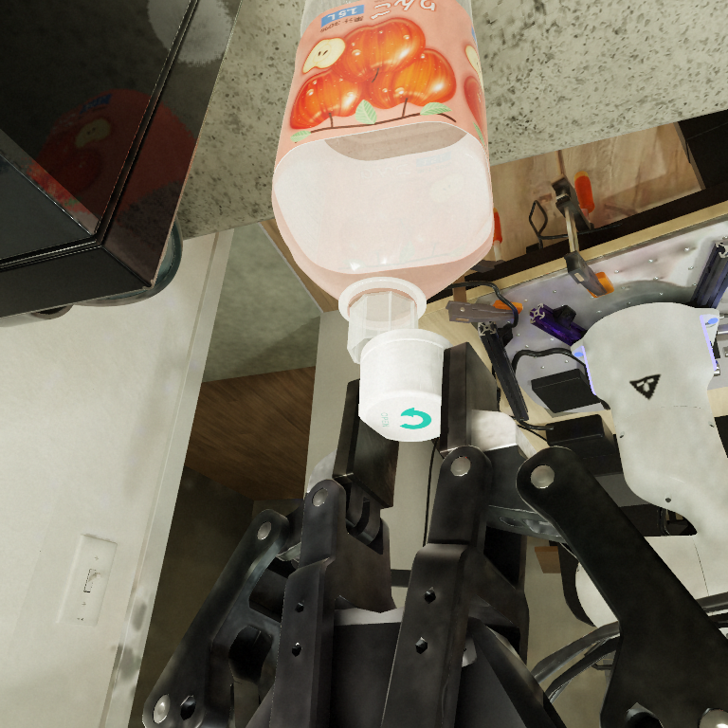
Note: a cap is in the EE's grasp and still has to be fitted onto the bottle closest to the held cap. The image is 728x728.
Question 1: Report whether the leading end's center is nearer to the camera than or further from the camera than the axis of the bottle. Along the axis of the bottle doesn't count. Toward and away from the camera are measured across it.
nearer

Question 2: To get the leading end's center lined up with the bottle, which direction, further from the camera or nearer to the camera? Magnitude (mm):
further, 10.7 mm

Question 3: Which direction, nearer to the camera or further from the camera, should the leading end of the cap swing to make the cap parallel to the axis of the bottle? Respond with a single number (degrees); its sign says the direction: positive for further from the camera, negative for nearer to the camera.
-7

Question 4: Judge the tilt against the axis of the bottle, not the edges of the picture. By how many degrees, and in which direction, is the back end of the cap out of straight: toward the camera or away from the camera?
7°, toward the camera

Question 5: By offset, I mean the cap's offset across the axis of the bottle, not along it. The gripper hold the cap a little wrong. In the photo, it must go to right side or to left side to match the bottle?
Left side

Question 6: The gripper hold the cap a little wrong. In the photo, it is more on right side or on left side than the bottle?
Right side
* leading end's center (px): (408, 358)
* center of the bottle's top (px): (383, 353)
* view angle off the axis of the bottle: 59°
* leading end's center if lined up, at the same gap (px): (382, 373)
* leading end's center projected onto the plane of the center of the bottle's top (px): (408, 336)
